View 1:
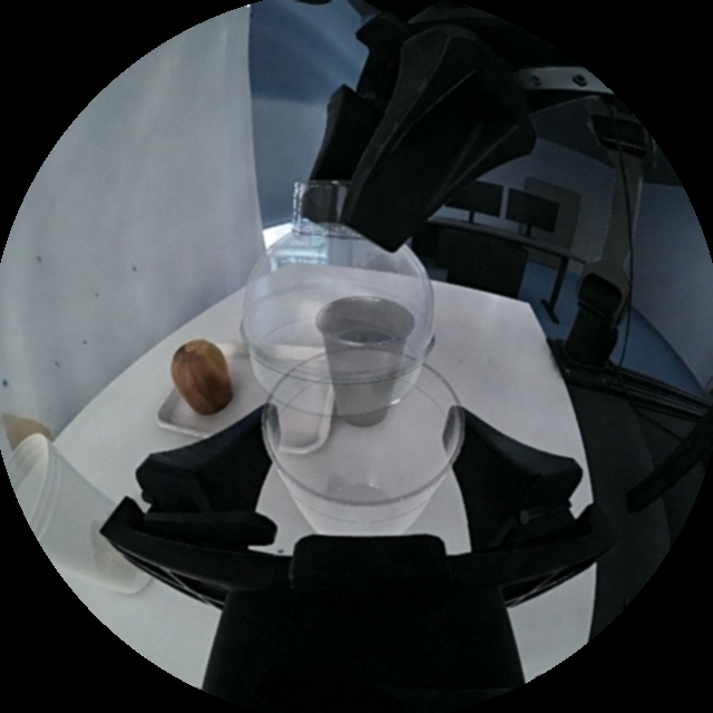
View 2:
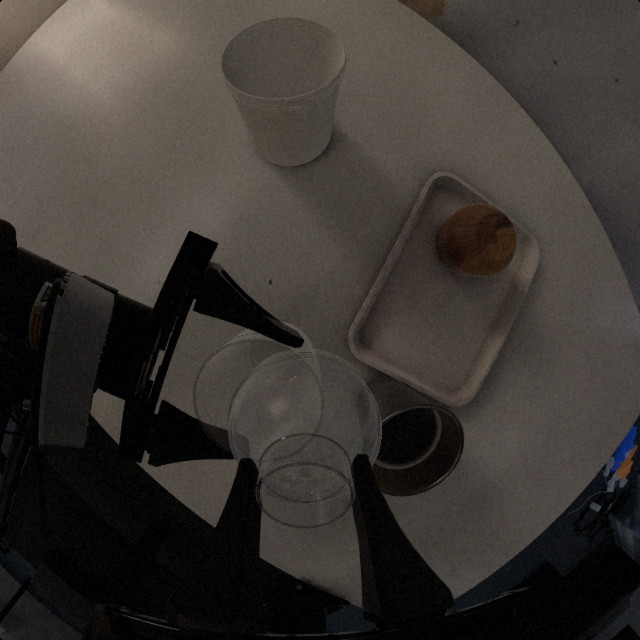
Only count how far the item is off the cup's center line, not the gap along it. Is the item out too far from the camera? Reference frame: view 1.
Yes

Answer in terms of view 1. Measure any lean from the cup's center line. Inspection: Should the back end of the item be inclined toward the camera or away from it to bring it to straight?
The back end should be inclined 2° toward the camera.

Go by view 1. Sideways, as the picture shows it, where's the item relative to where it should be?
Too far left

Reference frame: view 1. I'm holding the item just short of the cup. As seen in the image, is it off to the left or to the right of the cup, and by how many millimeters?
To the left, 12 mm

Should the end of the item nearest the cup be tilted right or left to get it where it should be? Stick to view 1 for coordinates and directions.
right

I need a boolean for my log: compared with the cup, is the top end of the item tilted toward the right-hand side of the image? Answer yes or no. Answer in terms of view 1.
yes

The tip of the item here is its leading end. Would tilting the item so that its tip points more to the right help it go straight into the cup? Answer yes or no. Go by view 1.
yes
